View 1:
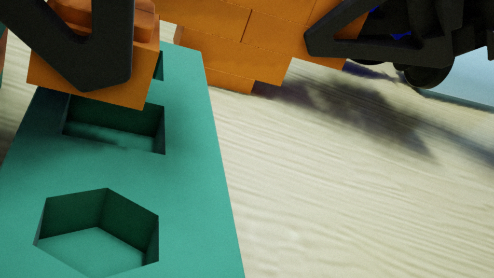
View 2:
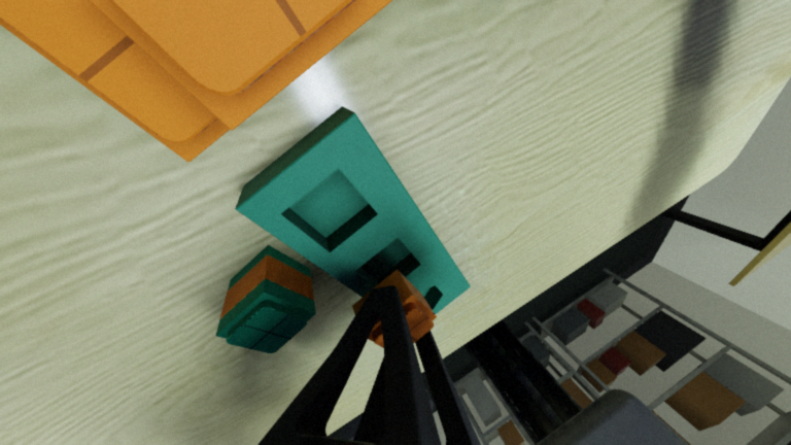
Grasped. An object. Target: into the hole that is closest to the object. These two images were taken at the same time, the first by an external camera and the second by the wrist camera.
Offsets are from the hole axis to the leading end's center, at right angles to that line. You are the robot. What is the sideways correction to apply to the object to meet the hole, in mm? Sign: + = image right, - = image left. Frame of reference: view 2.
+9.1 mm

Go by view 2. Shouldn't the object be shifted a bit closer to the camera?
Yes

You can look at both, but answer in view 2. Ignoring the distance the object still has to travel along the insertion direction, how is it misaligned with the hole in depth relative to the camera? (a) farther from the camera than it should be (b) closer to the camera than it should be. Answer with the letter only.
a
